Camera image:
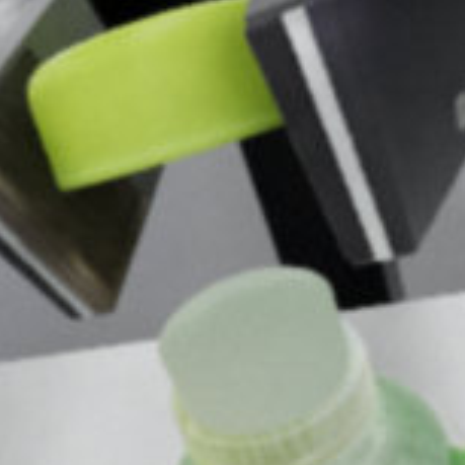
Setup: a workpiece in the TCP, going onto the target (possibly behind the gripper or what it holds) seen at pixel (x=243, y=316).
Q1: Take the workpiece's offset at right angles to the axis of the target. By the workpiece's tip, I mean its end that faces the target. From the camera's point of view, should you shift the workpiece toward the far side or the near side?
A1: The far side
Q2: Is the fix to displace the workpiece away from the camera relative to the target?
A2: Yes
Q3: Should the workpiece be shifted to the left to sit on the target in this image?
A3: Yes
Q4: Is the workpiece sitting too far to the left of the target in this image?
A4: No
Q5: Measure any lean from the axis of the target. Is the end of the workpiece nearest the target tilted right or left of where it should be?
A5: left
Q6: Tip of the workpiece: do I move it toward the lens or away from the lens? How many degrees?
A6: Away from the lens, 12°
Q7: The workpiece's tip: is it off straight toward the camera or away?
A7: Toward, by 12°.
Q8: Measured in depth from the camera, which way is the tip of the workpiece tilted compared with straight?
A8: Toward the camera
